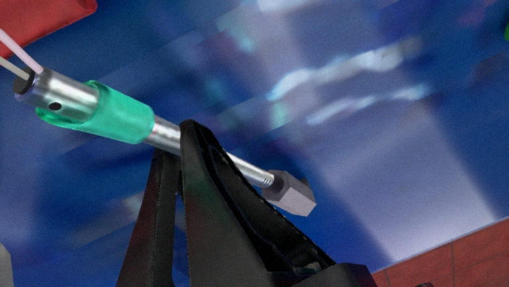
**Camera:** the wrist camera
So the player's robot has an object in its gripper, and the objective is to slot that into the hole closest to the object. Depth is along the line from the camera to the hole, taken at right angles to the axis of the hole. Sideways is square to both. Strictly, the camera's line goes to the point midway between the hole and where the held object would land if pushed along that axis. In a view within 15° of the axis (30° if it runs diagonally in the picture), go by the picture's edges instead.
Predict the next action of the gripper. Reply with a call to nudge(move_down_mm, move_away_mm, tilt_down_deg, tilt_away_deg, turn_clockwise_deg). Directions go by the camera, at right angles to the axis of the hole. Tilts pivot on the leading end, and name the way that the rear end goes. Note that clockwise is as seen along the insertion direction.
nudge(0.1, -1.7, -4, 2, 0)
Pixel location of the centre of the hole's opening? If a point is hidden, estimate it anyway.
[274, 185]
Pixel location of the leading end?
[266, 180]
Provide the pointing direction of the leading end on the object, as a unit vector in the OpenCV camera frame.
[0.48, 0.27, 0.83]
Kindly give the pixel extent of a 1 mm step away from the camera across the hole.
1.5
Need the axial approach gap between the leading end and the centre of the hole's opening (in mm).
7.1 mm
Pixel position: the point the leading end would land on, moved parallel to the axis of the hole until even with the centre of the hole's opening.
[272, 183]
